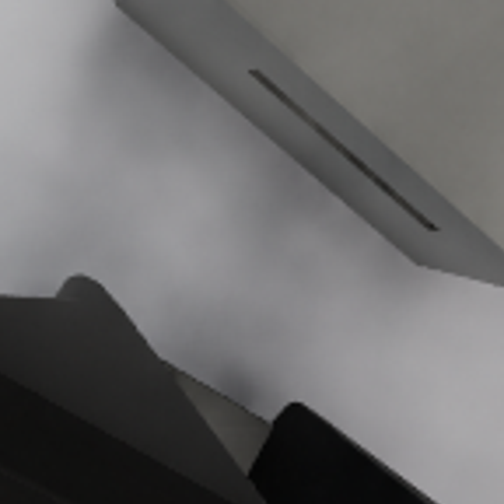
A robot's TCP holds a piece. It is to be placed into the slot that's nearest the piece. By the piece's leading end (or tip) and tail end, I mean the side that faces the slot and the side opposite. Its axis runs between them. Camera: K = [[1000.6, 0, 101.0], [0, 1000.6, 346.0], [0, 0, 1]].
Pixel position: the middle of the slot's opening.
(345, 152)

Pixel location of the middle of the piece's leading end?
(174, 367)

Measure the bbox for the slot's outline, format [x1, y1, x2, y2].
[247, 68, 440, 231]

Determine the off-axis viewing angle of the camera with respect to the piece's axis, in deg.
85

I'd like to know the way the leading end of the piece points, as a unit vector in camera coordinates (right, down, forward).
[0.50, -0.86, 0.07]

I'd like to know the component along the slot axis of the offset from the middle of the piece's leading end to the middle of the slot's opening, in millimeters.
31

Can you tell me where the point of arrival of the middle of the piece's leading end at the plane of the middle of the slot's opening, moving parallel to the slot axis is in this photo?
(340, 155)

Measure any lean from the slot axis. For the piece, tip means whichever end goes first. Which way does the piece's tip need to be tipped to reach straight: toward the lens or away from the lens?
Toward the lens, by 7°.

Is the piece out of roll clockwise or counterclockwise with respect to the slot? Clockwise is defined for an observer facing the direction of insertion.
counterclockwise

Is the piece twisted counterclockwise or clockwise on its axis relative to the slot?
counterclockwise

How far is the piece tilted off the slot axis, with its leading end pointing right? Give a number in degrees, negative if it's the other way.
-8

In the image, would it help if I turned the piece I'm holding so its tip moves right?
Yes

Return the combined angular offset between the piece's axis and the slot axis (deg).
11
